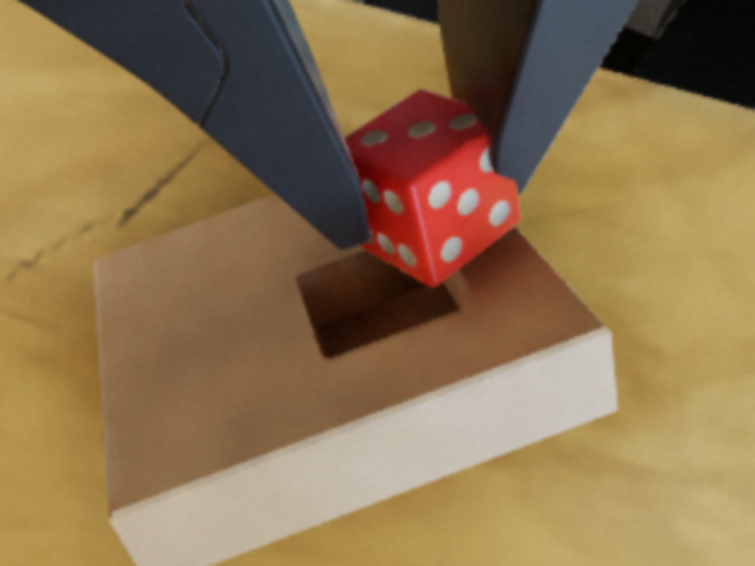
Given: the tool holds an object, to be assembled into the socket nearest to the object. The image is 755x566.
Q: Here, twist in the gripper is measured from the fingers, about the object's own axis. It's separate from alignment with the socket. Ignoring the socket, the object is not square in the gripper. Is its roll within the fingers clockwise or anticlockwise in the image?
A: Anticlockwise
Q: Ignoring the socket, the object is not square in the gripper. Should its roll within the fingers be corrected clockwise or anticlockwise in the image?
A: Clockwise
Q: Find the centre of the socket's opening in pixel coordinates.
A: (381, 288)
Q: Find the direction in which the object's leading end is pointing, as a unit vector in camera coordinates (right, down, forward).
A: [0.25, 0.76, 0.59]
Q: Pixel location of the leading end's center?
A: (437, 234)
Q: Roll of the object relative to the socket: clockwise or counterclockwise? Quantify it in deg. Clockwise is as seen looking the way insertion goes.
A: Counterclockwise, 24°
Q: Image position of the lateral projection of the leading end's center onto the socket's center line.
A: (377, 275)
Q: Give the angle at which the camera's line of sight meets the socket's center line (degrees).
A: 54°
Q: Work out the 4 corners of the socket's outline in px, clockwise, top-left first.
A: (290, 277), (429, 226), (484, 300), (324, 360)
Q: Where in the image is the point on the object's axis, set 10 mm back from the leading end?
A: (423, 165)
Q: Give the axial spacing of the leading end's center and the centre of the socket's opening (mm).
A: 2.0 mm
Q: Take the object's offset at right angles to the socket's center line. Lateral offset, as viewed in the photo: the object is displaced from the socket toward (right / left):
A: Right
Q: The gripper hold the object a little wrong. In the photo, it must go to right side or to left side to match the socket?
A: Left side
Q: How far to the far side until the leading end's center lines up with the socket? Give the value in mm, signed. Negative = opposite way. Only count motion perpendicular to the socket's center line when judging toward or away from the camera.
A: -5.4
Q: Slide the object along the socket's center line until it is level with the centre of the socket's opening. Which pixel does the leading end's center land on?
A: (440, 247)
